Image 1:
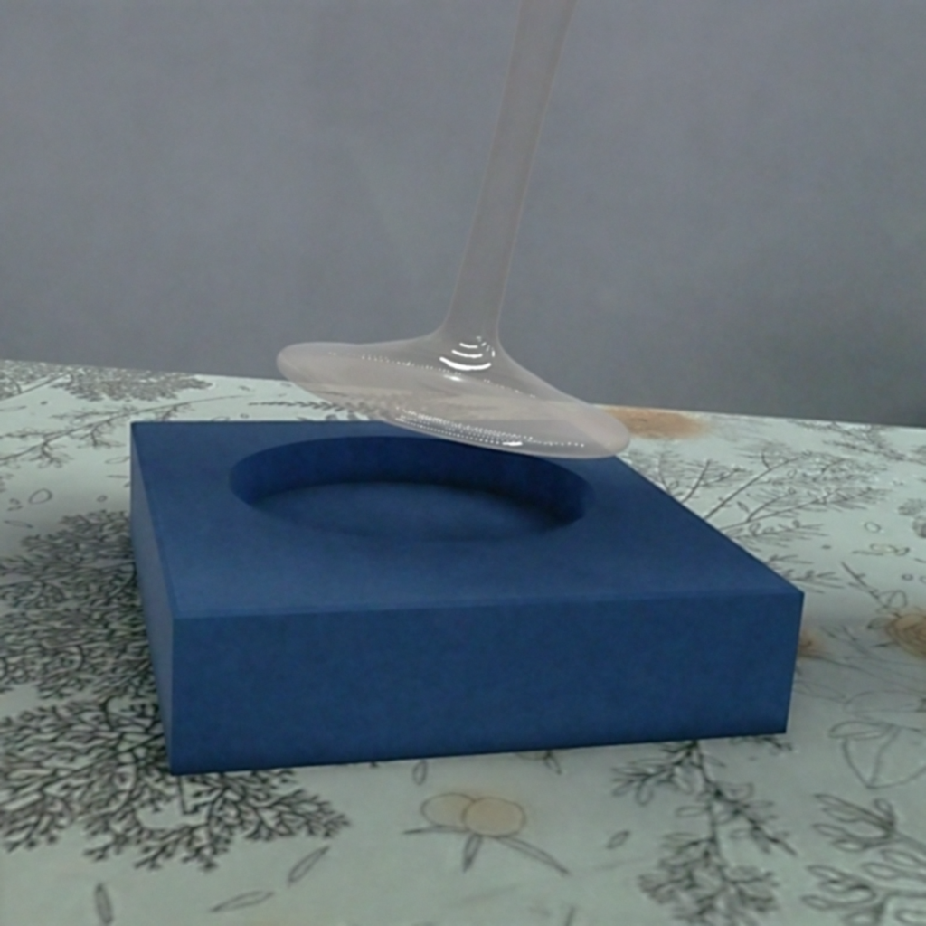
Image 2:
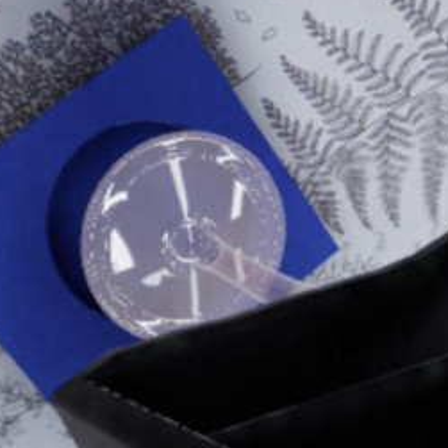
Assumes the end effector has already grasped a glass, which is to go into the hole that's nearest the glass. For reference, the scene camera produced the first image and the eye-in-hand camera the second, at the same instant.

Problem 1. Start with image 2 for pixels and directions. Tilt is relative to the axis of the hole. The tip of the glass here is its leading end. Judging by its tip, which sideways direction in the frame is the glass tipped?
Left

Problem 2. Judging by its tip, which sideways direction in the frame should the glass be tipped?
Right

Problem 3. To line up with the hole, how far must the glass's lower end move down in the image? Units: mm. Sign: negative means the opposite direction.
-4.3

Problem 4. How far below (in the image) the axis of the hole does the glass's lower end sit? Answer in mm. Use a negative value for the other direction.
4.3

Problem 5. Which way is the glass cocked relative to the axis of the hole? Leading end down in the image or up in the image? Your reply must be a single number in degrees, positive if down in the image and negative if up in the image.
-8

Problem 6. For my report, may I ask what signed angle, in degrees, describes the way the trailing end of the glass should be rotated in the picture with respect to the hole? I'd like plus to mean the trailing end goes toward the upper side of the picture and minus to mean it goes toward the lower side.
+8°

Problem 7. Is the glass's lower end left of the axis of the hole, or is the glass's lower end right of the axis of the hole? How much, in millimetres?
7.6 mm right

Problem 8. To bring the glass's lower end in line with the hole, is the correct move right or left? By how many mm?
7.6 mm left
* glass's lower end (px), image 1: (452, 404)
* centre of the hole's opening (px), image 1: (412, 482)
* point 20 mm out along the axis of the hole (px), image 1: (418, 380)
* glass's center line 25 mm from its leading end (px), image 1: (482, 277)
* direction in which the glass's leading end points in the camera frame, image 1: [-0.23, 0.95, 0.22]
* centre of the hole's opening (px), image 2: (153, 224)
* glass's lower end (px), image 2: (186, 239)
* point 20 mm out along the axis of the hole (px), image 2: (167, 227)
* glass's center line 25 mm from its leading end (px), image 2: (216, 256)
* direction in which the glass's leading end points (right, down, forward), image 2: [-0.39, -0.22, 0.90]
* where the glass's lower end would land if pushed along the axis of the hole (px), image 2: (175, 236)
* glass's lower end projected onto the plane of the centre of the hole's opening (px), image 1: (448, 476)

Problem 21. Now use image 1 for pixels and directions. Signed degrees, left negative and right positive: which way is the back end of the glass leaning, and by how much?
+10°

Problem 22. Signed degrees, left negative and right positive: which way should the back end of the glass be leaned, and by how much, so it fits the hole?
-10°
